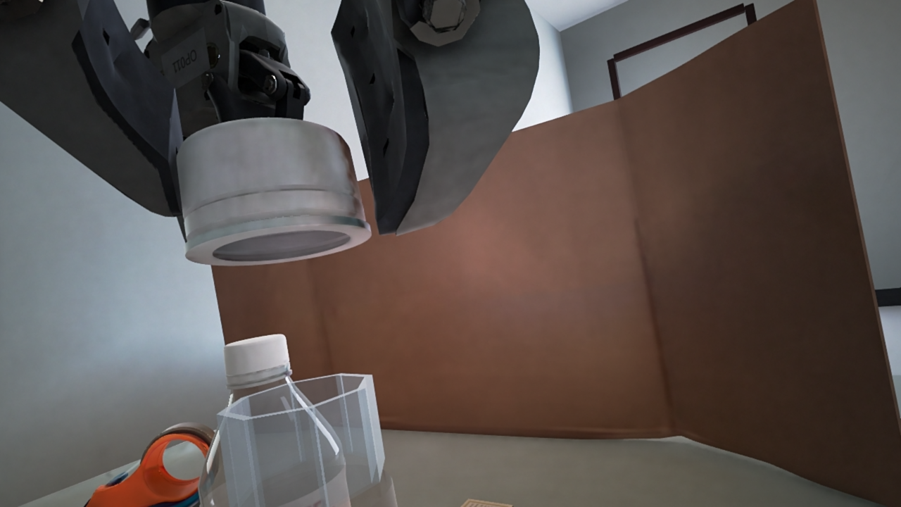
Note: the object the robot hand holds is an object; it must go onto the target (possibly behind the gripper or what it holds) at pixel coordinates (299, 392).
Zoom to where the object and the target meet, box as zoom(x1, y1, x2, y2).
zoom(40, 50, 410, 420)
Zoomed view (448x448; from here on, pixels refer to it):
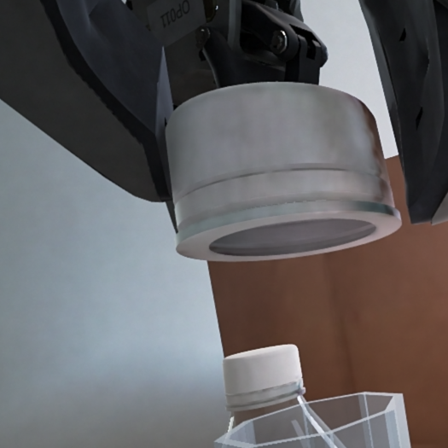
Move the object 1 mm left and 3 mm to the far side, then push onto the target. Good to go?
No. That move goes the wrong way. Tilt the object's rear end 5.7° to the near side, pivoting on its lower end. Move the object 1 mm left and 3 mm to the near side. Then slide it straight on.
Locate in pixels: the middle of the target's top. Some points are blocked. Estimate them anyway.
(315, 415)
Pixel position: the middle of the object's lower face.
(296, 239)
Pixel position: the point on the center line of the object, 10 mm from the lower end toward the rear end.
(287, 178)
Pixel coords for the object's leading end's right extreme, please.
(400, 226)
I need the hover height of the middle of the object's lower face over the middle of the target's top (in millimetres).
27 mm
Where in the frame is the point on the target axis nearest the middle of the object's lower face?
(288, 238)
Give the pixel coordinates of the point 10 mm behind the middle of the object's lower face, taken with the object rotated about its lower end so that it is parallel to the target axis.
(287, 177)
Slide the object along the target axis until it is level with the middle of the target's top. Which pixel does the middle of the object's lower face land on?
(321, 410)
